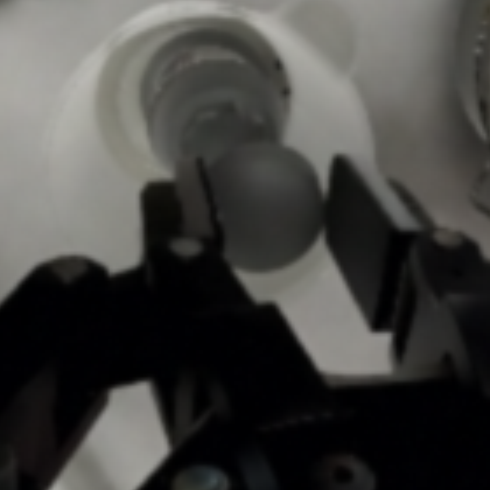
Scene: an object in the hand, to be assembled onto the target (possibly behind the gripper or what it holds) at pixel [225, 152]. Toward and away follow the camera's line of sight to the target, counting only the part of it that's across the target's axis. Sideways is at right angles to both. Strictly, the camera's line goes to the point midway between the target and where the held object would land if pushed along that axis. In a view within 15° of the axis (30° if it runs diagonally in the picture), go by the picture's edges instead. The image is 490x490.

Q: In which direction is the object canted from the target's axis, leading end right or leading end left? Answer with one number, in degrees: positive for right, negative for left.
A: -1.2
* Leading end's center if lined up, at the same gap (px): (236, 184)
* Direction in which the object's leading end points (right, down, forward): [0.02, -0.39, 0.92]
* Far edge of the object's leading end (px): (275, 255)

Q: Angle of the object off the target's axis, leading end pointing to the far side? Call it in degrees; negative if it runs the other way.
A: -6.6

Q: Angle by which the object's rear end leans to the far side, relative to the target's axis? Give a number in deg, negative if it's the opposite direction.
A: 6.6

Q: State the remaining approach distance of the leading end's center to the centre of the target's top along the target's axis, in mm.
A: Hard to tell at this size: roughly 20 to 41 mm. A closer look would help.
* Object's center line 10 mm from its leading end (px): (266, 223)
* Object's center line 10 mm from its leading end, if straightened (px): (264, 219)

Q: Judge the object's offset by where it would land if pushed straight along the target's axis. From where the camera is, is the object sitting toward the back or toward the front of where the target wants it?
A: back
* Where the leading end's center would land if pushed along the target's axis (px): (245, 168)
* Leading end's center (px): (258, 203)
